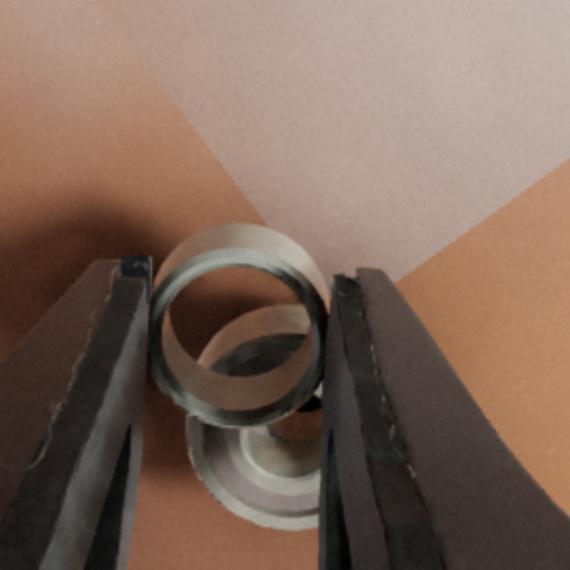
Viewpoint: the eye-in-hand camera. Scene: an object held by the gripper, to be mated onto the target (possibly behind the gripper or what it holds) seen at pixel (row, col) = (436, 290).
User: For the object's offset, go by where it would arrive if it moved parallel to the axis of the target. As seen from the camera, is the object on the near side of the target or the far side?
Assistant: near
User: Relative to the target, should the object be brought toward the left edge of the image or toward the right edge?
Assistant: It should be brought toward the right edge.
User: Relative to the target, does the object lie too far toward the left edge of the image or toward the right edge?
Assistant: It lies too far toward the left edge.
